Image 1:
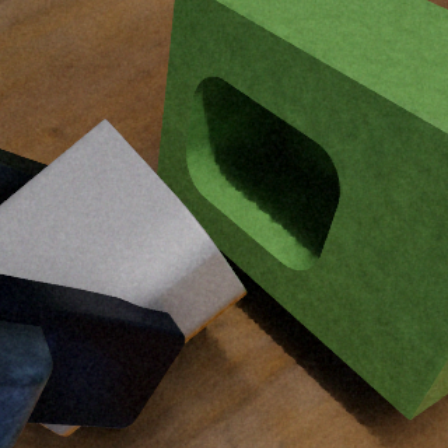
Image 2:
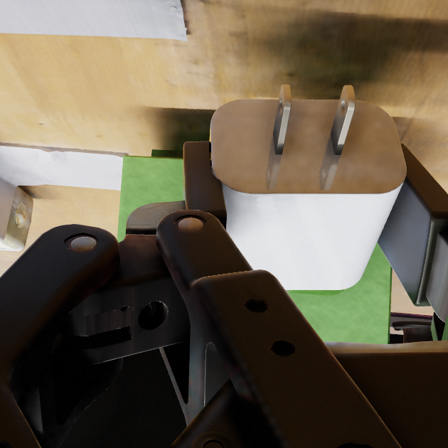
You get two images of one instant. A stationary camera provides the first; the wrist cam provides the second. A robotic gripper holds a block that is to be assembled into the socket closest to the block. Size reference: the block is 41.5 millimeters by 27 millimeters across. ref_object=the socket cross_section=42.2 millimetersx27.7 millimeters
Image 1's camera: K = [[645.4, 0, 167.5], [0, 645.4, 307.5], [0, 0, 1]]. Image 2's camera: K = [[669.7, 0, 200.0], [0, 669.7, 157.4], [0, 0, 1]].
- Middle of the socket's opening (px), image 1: (253,173)
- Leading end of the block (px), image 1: (174,203)
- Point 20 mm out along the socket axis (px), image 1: (172,201)
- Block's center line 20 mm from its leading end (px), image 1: (90,271)
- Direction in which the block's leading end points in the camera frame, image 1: [0.78, -0.62, -0.05]
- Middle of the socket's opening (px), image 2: (283,244)
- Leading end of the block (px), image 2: (282,244)
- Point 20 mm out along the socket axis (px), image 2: (283,246)
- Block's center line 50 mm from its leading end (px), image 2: (312,117)
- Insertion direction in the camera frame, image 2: [0.13, 0.10, 0.99]
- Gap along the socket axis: 19.8 mm
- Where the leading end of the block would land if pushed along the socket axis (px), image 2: (283,242)
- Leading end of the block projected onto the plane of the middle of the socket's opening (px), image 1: (253,175)

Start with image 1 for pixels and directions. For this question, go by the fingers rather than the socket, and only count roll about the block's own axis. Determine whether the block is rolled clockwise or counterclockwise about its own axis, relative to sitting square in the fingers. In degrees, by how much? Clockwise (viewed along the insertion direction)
Clockwise, 2 deg

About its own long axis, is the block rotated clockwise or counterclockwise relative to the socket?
Counterclockwise

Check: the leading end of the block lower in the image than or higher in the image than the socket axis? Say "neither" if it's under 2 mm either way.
neither

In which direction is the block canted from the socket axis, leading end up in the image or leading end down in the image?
Up

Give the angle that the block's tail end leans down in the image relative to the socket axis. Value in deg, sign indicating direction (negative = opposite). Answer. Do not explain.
20

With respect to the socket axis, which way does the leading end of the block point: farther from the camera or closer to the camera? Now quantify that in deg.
Closer, 29 deg

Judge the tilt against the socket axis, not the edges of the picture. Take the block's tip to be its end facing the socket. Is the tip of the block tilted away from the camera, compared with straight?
No

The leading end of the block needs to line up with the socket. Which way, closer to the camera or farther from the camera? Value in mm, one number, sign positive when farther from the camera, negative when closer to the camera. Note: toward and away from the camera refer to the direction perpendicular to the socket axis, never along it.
-0.1

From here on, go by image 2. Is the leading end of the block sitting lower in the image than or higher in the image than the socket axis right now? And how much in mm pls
Higher, 0.5 mm

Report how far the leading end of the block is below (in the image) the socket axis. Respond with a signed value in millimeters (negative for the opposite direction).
-0.5
